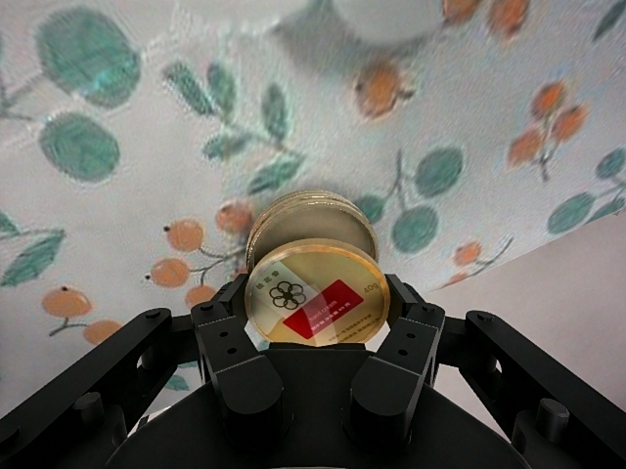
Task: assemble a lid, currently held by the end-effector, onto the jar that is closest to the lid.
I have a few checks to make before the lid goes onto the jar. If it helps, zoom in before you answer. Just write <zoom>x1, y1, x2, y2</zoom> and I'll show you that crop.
<zoom>190, 160, 490, 460</zoom>
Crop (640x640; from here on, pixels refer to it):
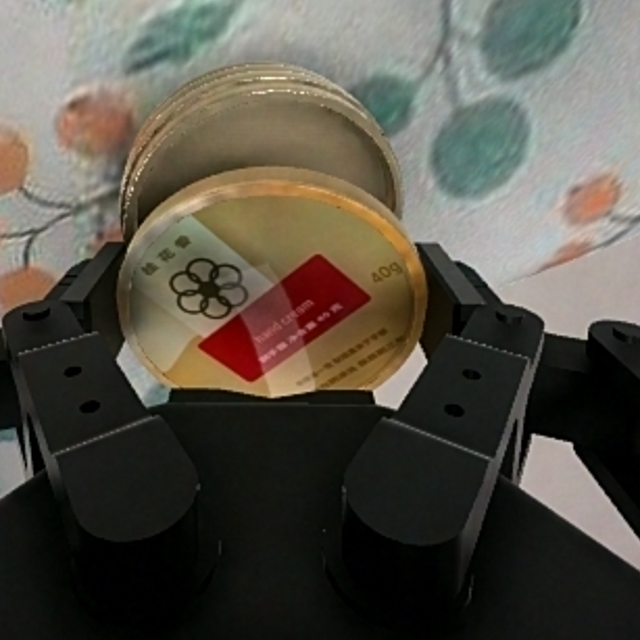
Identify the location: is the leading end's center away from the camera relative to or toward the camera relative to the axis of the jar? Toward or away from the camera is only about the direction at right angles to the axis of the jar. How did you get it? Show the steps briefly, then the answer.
Leading end at [271, 296], jar at [269, 225]
Gap along the axis ≈ 8.4 mm
Pushed straight on, it lands at [265, 275]
Its miss has a component of 45.7 px away from the camera
Scale that way ≈ 3.12 px/mm
Offset = 45.7 / 3.12 = 14.6 mm
=> Away
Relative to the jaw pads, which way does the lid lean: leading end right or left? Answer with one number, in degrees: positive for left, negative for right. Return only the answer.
0
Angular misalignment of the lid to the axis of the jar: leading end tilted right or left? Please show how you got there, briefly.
Leading end at [271, 296]
10 mm back along its center line: [271, 325]
If it were straight, that would be at [280, 323]
The difference has a component of 8.4 px left
At about 4.27 px/mm, that's 8.4 / 4.27 = 2.0 mm
Its back end leans asin(2.0 / 10) = 12° that way, so its leading end points right
=> Right
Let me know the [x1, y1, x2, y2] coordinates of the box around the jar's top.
[123, 89, 403, 333]
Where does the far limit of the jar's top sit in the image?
[301, 325]
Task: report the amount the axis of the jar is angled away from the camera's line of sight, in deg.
35°
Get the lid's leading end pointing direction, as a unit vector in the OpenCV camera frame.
[0.01, -0.47, 0.88]
